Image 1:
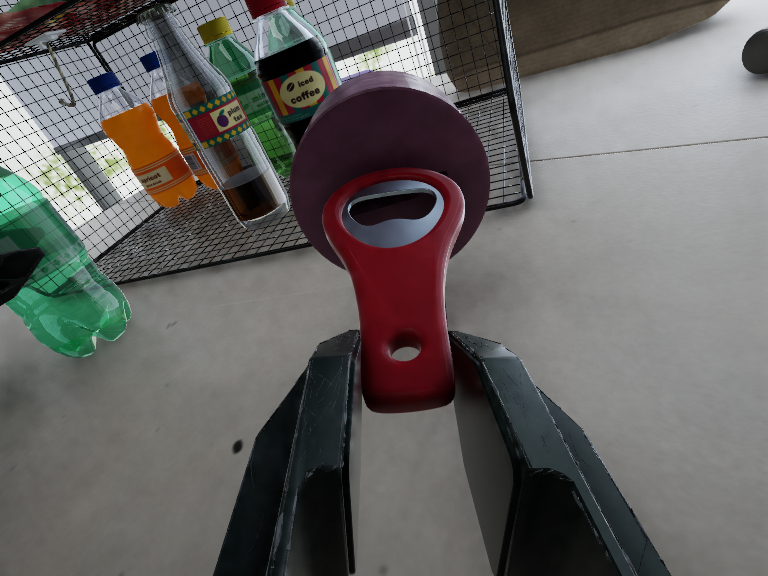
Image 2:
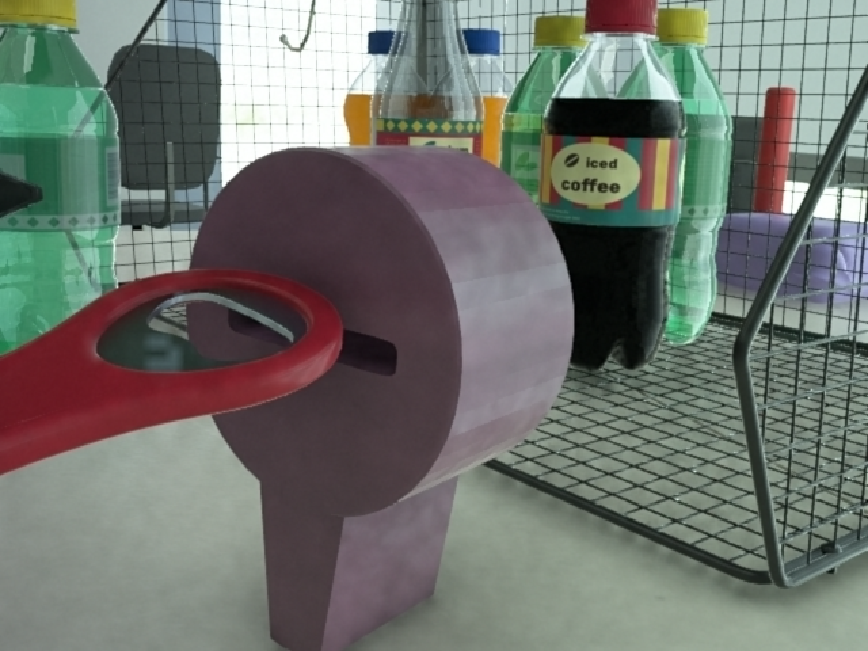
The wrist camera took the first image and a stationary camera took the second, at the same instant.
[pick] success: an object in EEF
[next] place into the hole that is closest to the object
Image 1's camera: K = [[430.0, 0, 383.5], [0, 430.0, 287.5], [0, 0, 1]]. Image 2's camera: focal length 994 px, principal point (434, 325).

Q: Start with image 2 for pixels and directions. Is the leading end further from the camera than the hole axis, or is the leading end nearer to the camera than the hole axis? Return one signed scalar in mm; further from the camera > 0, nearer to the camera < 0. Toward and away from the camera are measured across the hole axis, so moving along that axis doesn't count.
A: -5.4
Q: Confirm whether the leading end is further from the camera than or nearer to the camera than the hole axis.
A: Nearer
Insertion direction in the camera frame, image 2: [0.59, -0.15, 0.79]
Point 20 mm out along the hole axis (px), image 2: (235, 352)
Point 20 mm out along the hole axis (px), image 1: (392, 216)
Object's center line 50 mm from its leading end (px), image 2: (90, 380)
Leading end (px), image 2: (306, 294)
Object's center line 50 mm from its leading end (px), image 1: (397, 260)
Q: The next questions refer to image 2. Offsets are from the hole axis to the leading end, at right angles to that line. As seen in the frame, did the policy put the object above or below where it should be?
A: Above
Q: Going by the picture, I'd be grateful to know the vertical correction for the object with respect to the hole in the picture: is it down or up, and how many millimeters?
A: Down, 8.5 mm
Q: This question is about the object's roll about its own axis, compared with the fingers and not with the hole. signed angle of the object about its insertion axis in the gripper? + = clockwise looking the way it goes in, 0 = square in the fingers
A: -8°
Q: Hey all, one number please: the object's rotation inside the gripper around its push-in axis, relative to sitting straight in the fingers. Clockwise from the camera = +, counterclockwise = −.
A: -8°
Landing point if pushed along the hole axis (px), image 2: (317, 292)
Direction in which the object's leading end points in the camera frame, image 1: [-0.04, -0.69, 0.72]
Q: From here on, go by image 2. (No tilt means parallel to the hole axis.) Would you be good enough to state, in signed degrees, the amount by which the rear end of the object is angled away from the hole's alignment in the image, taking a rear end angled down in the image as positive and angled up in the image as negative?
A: +9°
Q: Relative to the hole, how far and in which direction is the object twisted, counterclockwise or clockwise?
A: It's twisted 8° clockwise.
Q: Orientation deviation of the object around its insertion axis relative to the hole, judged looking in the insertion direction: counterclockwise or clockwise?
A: clockwise
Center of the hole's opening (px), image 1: (390, 195)
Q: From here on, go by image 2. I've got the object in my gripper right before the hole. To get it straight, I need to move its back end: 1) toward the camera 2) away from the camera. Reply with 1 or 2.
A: 1
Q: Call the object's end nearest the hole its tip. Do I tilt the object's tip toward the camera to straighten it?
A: No.
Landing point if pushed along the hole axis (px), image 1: (389, 170)
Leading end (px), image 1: (389, 173)
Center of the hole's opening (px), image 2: (307, 336)
